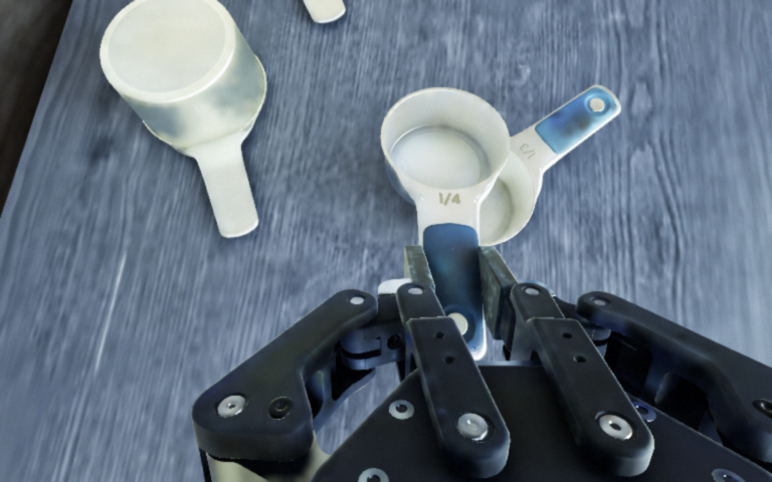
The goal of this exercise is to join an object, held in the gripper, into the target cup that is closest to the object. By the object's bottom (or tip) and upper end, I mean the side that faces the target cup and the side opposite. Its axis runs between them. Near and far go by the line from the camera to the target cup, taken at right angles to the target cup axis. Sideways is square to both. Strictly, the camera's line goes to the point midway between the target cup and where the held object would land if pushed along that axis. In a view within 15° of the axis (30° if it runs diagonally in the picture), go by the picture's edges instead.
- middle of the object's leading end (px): (438,166)
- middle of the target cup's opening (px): (477,189)
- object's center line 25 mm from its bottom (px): (445,136)
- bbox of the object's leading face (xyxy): [385, 125, 489, 212]
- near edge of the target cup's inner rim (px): (456,238)
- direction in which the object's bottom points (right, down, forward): [-0.02, 0.41, 0.91]
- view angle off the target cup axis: 24°
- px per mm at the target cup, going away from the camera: 1.7
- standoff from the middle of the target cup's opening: 18 mm
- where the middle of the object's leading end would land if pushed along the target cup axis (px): (434,180)
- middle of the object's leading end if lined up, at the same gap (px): (485,176)
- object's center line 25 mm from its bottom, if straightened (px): (444,144)
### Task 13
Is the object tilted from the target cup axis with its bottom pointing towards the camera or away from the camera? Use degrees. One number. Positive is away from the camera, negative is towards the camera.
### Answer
-10
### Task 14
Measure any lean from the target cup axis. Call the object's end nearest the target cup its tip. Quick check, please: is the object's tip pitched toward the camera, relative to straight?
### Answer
Yes
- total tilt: 11°
